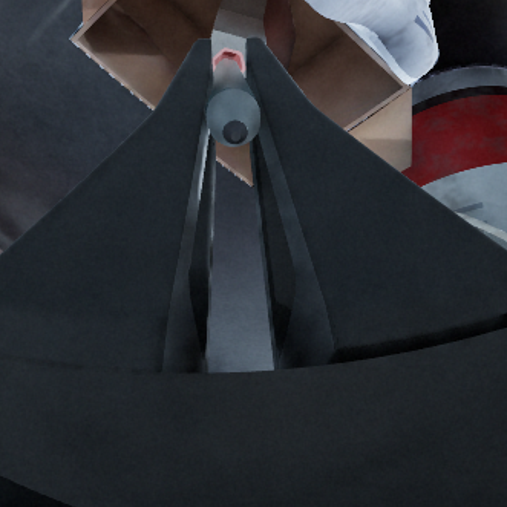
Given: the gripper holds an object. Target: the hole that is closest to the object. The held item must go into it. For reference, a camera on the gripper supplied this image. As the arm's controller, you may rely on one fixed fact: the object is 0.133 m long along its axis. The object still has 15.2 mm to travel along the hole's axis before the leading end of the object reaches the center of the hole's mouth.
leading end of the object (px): [227, 69]
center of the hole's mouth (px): [228, 64]
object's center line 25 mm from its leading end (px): [227, 74]
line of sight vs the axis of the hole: 16°
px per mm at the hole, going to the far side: 2.4
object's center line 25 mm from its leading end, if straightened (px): [224, 91]
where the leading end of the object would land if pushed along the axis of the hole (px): [228, 58]
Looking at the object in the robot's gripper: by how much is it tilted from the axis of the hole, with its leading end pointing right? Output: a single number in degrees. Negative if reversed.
-1
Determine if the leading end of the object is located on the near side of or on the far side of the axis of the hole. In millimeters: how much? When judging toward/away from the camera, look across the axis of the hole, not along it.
2.4 mm to the near side
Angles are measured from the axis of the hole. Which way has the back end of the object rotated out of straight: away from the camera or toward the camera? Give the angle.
Toward the camera, 13°
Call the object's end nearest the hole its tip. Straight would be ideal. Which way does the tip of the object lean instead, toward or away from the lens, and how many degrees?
Away from the lens, 13°
